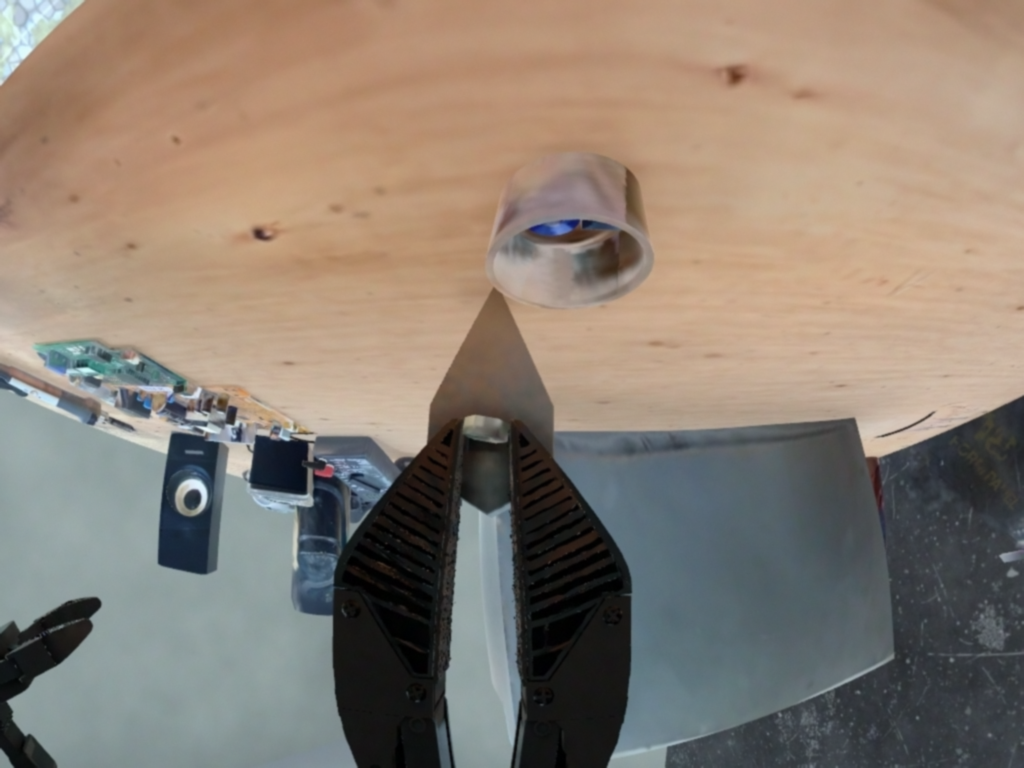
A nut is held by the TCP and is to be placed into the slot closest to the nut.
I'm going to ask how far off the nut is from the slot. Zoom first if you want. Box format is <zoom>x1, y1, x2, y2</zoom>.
<zoom>440, 390, 540, 490</zoom>
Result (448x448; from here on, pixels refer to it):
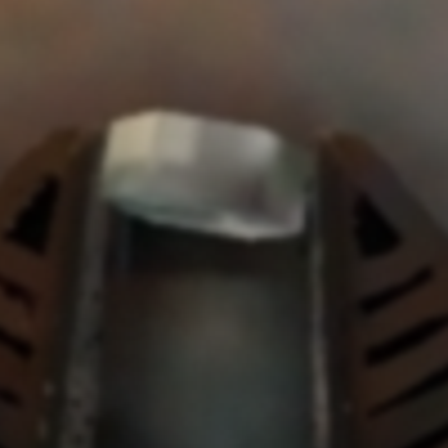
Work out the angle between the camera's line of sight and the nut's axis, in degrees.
10
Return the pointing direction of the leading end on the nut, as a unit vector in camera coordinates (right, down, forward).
[-0.03, 0.29, 0.96]
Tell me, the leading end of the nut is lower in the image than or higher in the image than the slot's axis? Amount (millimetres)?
0.3 mm higher
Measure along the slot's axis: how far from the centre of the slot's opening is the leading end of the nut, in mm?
Can't tell exactly from nearly end-on: about 0 to 16 mm. A side view would help.
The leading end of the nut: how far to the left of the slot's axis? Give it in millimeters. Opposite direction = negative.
0.3
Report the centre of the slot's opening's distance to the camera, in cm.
14.2 cm
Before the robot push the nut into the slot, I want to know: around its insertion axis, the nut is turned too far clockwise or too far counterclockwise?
Too far clockwise
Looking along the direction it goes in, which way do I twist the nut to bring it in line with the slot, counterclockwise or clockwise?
Twist it 8° counterclockwise.
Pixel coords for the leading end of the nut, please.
(208,193)
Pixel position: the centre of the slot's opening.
(222,227)
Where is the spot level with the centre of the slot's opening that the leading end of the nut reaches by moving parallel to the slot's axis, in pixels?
(218,222)
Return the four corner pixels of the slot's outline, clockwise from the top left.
(119,177), (330,181), (328,277), (114,272)
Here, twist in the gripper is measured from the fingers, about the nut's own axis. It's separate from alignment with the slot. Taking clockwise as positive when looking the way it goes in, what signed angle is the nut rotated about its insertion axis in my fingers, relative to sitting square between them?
9°
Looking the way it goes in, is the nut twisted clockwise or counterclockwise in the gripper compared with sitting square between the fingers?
It's twisted clockwise in the gripper.
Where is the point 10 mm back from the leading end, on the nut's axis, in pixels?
(204,163)
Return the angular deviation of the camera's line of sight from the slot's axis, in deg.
13
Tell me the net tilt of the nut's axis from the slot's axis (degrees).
5
